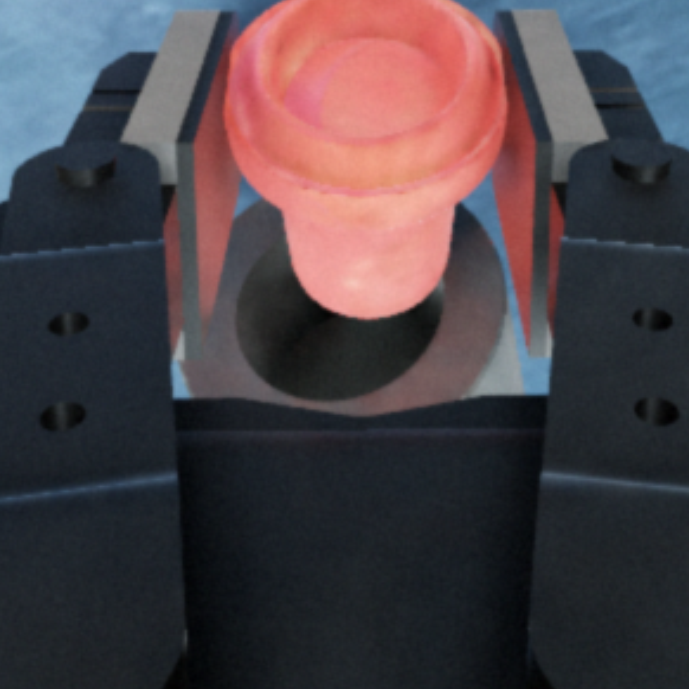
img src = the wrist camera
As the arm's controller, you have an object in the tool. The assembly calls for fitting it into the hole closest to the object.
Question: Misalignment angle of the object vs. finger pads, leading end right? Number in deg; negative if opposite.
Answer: 1

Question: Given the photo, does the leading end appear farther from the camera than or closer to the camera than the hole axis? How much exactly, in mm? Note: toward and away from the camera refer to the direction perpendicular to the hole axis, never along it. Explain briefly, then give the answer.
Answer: Leading end at (369, 257), hole at (339, 302)
Gap along the axis ≈ 3.2 mm
Pushed straight in, it lands at (374, 272)
Its miss has a component of 17.0 px farther from the camera
Scale that way ≈ 6.9 px/mm
Offset = 17.0 / 6.9 = 2.5 mm
=> farther, 2.5 mm

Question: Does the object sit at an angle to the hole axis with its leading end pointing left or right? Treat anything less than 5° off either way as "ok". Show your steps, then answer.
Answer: Leading end at (369, 257)
30 mm back along its center line: (366, 92)
If it were straight, that would be at (324, 95)
The difference has a component of 40.5 px right
At about 9.23 px/mm, that's 40.5 / 9.23 = 4.4 mm
Its back end leans asin(4.4 / 30) = 8° that way, so its leading end points left
=> left

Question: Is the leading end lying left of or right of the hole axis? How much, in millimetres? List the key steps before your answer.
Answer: Leading end at (369, 257), hole at (339, 302)
Gap along the axis ≈ 3.2 mm
Pushed straight in, it lands at (374, 272)
Its miss has a component of 42.0 px right
Scale that way ≈ 8.18 px/mm
Offset = 42.0 / 8.18 = 5.1 mm
=> right, 5.1 mm
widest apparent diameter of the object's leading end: 153 px
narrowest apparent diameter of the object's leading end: 130 px
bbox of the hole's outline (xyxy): [235, 213, 443, 401]
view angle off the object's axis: 35°
